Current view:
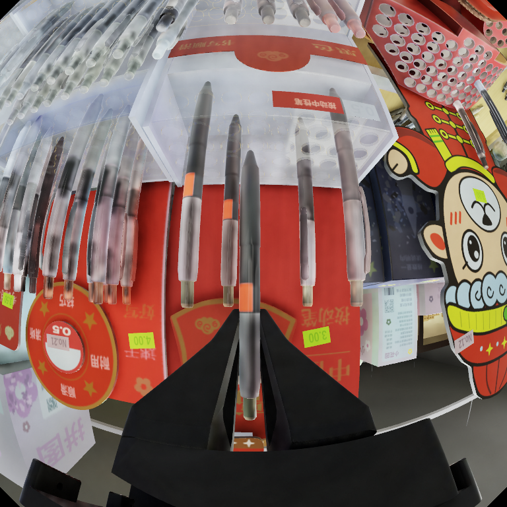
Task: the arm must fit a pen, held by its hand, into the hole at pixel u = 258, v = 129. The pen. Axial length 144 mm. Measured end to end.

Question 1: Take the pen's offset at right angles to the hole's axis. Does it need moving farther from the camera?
No.
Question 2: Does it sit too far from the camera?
Yes.
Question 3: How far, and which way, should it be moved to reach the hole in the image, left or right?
5.0 mm right
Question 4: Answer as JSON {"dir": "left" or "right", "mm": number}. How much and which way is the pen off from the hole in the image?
{"dir": "left", "mm": 5.0}
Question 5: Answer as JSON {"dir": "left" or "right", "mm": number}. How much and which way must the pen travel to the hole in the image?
{"dir": "right", "mm": 5.0}
